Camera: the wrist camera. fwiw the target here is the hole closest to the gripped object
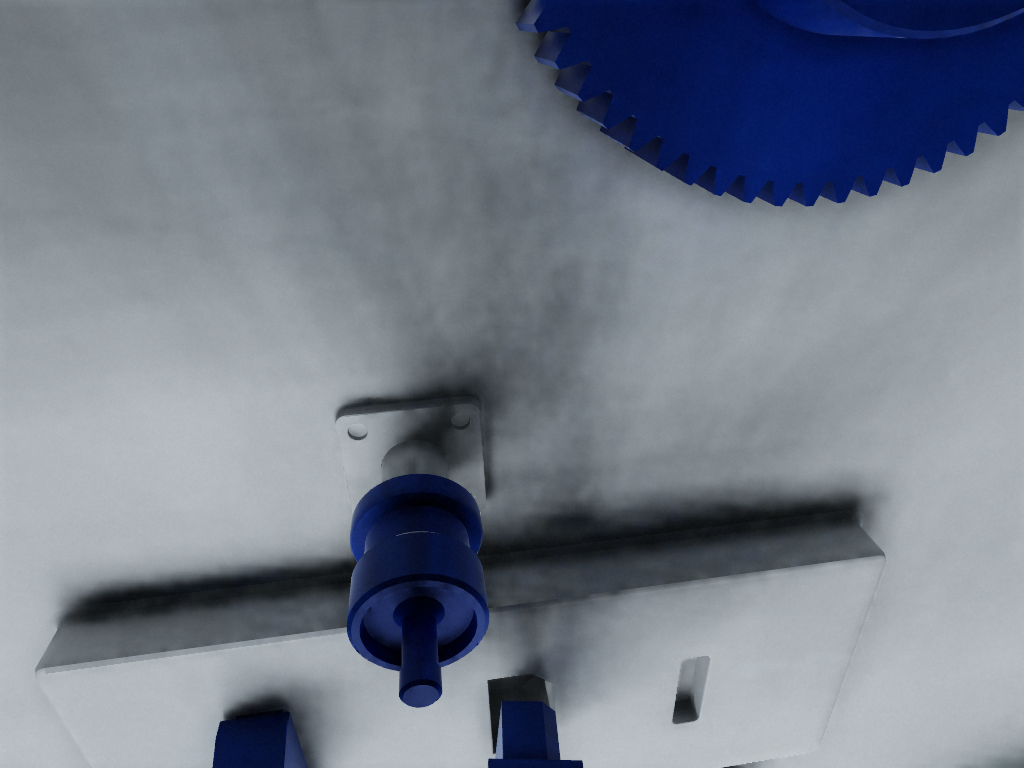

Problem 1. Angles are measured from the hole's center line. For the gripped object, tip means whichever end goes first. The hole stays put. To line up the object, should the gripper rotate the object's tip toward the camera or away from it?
Rotate the tip 5° toward the camera.
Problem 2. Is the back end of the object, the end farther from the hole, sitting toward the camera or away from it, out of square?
Toward the camera
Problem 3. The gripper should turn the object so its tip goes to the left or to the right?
So the tip goes to the left.
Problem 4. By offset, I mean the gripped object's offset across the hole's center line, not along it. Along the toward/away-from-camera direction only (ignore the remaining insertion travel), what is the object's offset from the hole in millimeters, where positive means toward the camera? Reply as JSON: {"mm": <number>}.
{"mm": -0.6}
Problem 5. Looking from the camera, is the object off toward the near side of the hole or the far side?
Far side
